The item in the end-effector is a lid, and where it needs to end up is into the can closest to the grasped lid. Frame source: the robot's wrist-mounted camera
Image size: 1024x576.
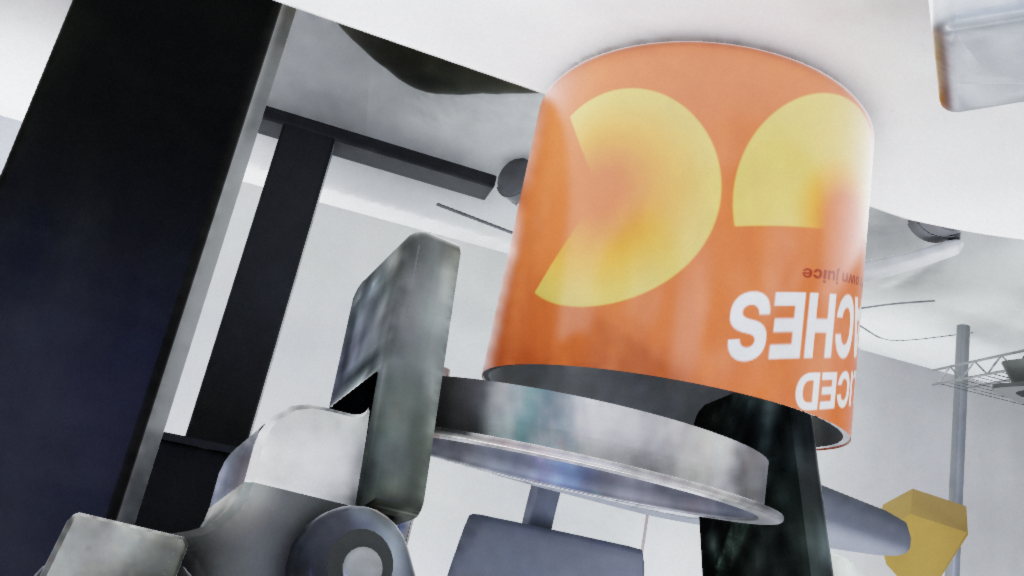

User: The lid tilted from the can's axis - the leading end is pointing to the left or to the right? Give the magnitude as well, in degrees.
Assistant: 0.9° right
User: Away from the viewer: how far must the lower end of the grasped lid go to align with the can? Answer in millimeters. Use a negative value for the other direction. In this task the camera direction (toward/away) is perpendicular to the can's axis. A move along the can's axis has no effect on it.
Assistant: +14.5
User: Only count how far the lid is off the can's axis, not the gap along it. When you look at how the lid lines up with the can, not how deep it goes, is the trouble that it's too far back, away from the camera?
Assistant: No
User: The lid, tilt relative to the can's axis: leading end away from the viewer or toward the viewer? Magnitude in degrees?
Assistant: 0.5° away
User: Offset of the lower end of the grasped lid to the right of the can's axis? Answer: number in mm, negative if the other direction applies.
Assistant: -13.4
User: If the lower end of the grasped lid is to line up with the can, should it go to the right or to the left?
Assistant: Right
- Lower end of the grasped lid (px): (572, 427)
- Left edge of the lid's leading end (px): (395, 391)
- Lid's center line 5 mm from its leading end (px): (566, 458)
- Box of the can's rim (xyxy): [489, 362, 842, 446]
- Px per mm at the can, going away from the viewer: 1.0
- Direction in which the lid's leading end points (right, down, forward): [0.21, -0.93, 0.29]
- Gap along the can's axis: 7.8 mm
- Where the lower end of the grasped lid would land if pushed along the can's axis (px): (581, 380)
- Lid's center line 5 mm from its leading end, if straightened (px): (567, 458)
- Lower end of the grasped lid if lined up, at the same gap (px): (650, 452)
